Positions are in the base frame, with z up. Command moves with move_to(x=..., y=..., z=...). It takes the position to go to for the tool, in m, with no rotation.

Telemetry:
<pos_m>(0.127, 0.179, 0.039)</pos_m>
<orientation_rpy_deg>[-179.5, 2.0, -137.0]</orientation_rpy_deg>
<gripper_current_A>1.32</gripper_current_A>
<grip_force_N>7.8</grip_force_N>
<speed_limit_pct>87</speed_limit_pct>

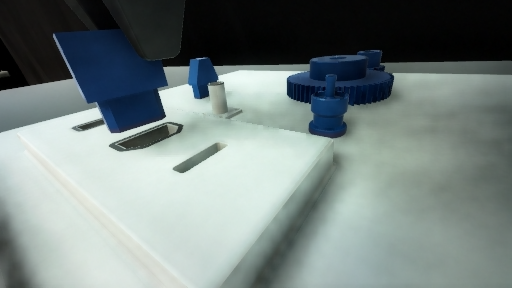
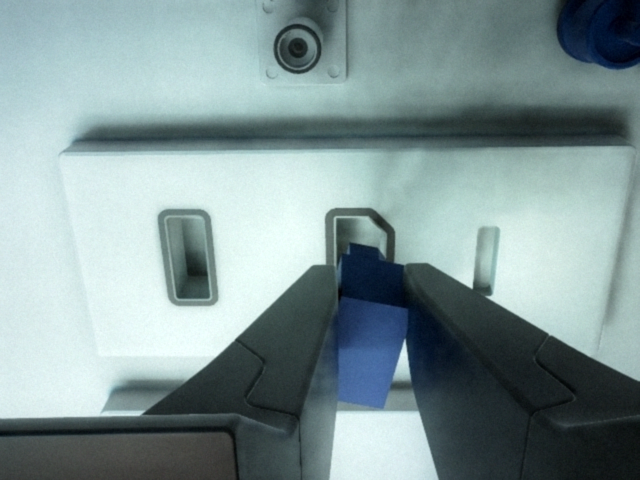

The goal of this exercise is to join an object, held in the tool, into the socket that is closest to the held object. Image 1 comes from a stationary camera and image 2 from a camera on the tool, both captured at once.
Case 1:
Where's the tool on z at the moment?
0.039
